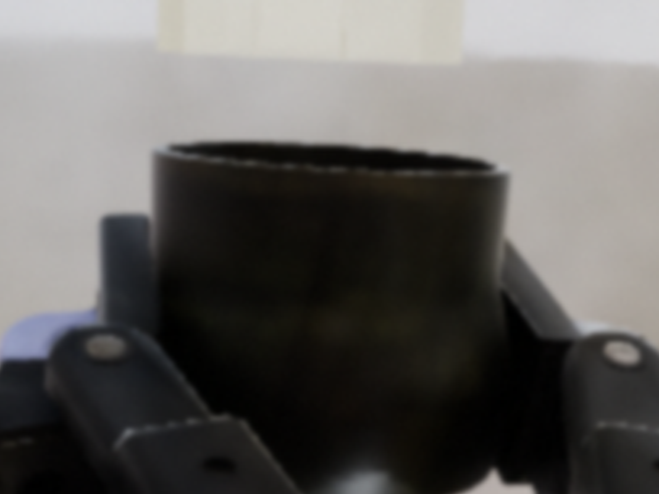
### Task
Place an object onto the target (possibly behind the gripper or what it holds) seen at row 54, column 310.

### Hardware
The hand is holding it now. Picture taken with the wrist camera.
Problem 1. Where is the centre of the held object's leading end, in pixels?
(332, 153)

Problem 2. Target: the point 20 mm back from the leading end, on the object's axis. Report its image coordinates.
(324, 305)

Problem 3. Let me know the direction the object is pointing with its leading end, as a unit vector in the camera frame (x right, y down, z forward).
[0.01, -0.97, -0.24]

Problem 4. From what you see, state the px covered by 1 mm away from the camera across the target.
0.2

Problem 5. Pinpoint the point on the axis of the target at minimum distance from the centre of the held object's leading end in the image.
(307, 144)

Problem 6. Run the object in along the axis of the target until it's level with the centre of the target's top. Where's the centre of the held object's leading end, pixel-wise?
(335, 58)

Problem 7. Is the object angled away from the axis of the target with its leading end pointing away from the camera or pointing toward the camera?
away

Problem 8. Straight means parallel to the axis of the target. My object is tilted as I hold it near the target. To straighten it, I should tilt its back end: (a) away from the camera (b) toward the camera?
a

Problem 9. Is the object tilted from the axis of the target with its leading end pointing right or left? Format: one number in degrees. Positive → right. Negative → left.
0.0
